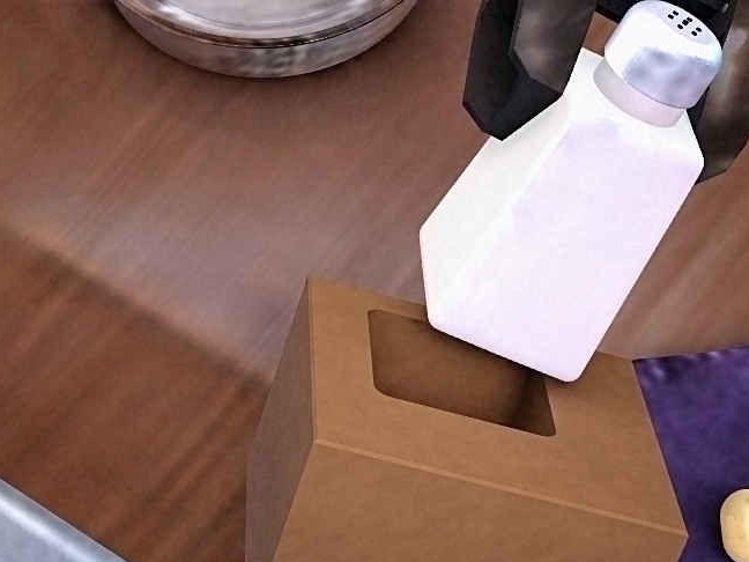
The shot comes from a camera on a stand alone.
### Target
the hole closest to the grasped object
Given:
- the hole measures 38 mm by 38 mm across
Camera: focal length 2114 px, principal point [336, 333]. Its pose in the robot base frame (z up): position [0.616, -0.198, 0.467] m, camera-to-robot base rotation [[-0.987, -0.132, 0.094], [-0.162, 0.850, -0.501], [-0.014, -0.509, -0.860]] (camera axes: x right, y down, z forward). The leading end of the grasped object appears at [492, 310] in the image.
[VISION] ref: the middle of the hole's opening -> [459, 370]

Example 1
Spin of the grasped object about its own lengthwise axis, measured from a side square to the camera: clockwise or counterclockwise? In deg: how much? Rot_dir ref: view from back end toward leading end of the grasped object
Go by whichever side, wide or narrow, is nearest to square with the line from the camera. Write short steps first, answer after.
Across its leading end, its midline runs from [419, 281] to [563, 339]
Square to the camera, that would run from [423, 264] to [561, 356]
So it's rolled about 23° counterclockwise
Final answer: Counterclockwise, 23°

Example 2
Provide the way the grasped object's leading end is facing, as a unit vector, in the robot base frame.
[0.40, 0.43, -0.81]

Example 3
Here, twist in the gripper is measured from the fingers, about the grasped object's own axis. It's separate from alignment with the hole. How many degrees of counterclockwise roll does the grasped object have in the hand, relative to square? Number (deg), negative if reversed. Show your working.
Across its leading end, its midline runs from [419, 281] to [563, 339]
Square in the fingers, that would run from [419, 275] to [564, 344]
So it's rolled about 7° counterclockwise
Final answer: 7

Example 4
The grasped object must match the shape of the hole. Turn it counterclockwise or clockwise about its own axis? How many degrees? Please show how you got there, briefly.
Across its leading end, its midline runs from [419, 281] to [563, 339]
Matched to the hole, that would run from [419, 278] to [564, 342]
So it's rolled about 4° counterclockwise
Final answer: Clockwise, 4°

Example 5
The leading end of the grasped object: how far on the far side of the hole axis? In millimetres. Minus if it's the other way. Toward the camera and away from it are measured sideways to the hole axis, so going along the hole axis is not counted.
20.7

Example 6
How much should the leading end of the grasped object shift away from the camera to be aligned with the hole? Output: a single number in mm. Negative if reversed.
-20.7

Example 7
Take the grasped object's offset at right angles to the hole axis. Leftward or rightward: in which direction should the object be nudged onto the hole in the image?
Leftward

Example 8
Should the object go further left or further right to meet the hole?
left

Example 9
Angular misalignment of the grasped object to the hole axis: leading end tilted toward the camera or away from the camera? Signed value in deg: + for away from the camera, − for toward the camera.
6

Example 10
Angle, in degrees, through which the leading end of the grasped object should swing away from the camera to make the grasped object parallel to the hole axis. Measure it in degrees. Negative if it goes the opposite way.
-6

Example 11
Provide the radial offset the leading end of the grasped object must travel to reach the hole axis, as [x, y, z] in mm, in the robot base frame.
[3.3, 16.4, 12.4]

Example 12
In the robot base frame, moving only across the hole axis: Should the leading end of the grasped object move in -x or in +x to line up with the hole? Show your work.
Move right ≈ -2.0 mm, along [-0.97, 0.18, -0.14]
Move away from the camera ≈ -20.7 mm, along [-0.07, -0.81, -0.59]
x: -2.0 × -0.97 + -20.7 × -0.07 = 3.4 mm
Final answer: +x

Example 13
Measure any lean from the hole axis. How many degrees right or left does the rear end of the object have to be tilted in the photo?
12° left.

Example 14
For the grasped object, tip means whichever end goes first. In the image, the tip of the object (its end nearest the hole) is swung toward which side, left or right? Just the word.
left
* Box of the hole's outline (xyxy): [366, 306, 558, 440]
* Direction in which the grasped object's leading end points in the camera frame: [-0.45, 0.73, 0.52]
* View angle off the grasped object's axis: 62°
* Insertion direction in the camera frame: [-0.29, 0.86, 0.43]
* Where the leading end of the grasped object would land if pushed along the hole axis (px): [483, 335]
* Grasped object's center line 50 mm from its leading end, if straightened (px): [573, 96]
